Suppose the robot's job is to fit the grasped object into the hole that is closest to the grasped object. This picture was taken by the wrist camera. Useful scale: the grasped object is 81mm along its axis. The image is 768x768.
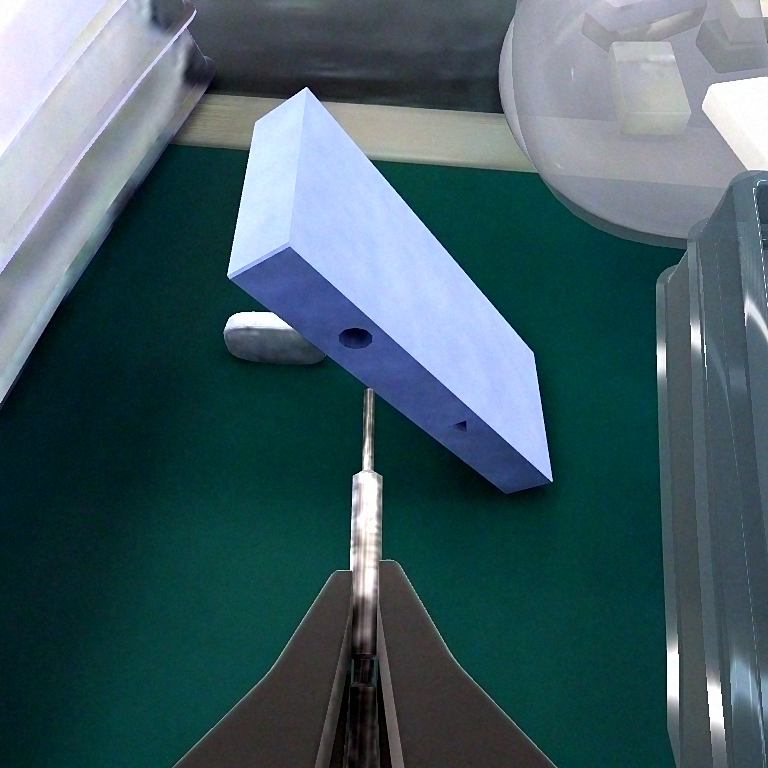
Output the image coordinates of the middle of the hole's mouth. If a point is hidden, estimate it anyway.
[355, 338]
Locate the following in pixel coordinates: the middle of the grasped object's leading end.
[369, 389]
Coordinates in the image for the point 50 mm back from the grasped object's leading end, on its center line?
[364, 651]
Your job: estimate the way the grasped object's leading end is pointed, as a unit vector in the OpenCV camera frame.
[0.01, -0.88, 0.47]
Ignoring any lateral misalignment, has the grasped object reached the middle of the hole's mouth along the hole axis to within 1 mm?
No
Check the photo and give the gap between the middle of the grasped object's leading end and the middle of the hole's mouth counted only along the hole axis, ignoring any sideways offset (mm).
15.9 mm
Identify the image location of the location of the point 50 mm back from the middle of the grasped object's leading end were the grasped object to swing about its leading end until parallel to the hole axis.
[364, 646]
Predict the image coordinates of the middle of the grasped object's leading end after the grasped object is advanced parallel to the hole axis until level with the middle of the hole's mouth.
[370, 328]
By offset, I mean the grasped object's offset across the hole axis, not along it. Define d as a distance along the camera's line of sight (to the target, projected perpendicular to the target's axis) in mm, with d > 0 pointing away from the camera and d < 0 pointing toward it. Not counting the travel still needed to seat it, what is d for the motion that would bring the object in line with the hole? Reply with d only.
3.8
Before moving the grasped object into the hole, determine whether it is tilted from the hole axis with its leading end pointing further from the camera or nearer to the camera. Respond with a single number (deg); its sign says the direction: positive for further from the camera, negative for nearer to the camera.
-6
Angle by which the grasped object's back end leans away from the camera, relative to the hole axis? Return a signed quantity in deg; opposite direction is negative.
6
